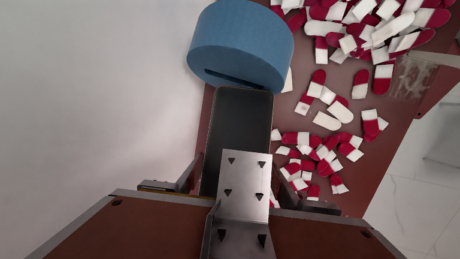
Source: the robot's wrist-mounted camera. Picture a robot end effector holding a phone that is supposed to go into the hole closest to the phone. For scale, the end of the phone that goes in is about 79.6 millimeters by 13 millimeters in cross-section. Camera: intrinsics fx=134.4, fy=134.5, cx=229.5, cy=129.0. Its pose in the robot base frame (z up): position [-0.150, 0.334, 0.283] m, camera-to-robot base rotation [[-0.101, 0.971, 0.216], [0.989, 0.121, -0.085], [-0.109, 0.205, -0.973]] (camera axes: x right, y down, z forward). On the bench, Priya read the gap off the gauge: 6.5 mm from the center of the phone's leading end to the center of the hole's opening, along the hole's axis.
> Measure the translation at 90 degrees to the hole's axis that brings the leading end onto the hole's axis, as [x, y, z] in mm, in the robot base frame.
[-3.8, -16.2, 4.8]

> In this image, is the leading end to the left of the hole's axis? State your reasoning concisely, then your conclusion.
Leading end at (244, 88), hole at (234, 79)
Gap along the axis ≈ 6.5 mm
Pushed straight in, it lands at (246, 84)
Its miss has a component of 12.5 px to the right
Scale that way ≈ 0.74 px/mm
Offset = 12.5 / 0.74 = 16.9 mm
=> No

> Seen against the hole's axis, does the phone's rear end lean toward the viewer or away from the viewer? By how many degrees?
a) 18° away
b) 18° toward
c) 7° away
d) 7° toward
d

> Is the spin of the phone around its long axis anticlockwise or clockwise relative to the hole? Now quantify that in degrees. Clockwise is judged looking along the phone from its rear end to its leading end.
Anticlockwise, 4°

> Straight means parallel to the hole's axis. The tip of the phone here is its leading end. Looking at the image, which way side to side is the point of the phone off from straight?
Left

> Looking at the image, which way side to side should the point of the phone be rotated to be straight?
Right

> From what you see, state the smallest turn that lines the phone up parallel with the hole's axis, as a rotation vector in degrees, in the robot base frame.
[3, 6, -8]

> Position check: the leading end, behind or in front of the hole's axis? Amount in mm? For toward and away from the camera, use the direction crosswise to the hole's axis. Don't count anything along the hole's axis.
Unclear from this view: probably between 1.0 mm in front and 13.0 mm behind. A closer look or another angle would help.

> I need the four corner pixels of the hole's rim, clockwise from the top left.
(203, 68), (265, 86), (261, 90), (205, 73)

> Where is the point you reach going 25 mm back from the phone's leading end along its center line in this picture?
(242, 106)
